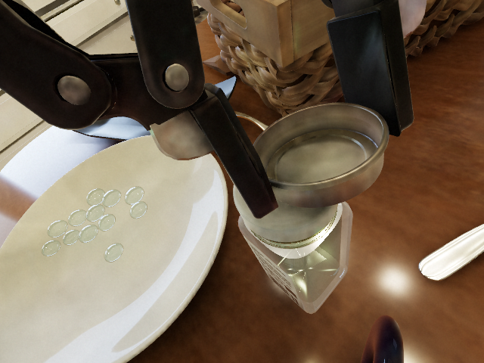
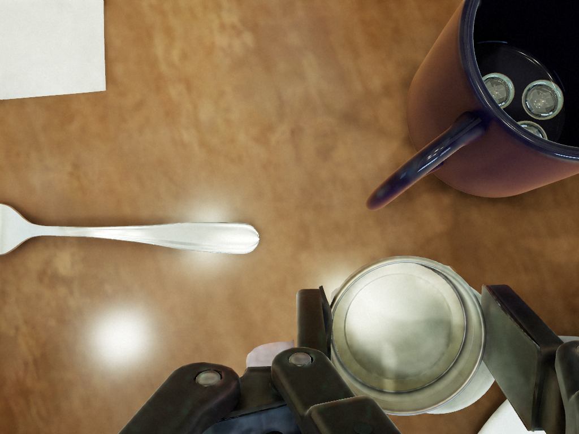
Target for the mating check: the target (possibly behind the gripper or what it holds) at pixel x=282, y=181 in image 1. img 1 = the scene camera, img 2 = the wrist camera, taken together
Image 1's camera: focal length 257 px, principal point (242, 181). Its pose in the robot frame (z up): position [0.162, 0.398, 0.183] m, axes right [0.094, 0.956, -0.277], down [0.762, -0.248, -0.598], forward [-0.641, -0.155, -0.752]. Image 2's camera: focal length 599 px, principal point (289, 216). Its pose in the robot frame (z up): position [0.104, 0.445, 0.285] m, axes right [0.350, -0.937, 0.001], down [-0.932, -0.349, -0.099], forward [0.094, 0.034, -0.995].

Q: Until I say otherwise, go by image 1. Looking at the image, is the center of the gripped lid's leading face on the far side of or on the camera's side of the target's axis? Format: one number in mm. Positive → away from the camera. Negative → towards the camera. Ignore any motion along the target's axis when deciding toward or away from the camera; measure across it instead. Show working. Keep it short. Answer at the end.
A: Image 1: leading end at (318, 164), target at (282, 181)
Image 2: leading end at (397, 325), target at (436, 344)
Let g be the gap along the axis, d the offset away from image 1's camera, and s the offset to the right in image 1
s ≈ 13.7 mm
In image 1 it looks 2.5 mm out along the axis: 0.62 g + 0.78 d - 0.09 s = 2.5
In image 2 it looks -0.3 mm across the axis (down is positive): 1.0 d - 0.03 s = -0.3
Solving: g = 5.9 mm, d = 0.1 mm
Answer: +0.1

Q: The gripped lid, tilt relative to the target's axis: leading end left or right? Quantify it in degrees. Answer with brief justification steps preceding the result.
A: Leading end at (318, 164)
10 mm back along its center line: (312, 141)
If it were straight, that would be at (316, 144)
The difference has a component of 3.0 px left
At about 3.18 px/mm, that's 3.0 / 3.18 = 0.9 mm
Its tail end leans asin(0.9 / 10) = 5° that way, so its leading end points right
Answer: right, 5 deg

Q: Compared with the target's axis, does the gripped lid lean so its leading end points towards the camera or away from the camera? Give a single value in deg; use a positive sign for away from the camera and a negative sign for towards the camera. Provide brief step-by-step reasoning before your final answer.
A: If it were straight, the gripped lid would be seen about 41° from end-on
It's seen about 50° from end-on
Its tail end leans 50 - 41 = 9° away from the camera, so its leading end points towards the camera
Answer: -9
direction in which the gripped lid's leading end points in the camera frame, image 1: [0.36, 0.71, 0.61]
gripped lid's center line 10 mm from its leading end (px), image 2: (404, 336)
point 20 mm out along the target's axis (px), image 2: (454, 353)
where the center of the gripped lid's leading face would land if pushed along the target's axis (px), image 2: (394, 324)
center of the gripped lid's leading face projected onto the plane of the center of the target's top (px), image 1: (319, 174)

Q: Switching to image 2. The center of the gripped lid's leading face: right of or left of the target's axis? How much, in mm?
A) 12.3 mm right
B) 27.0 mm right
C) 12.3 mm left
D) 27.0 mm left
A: C
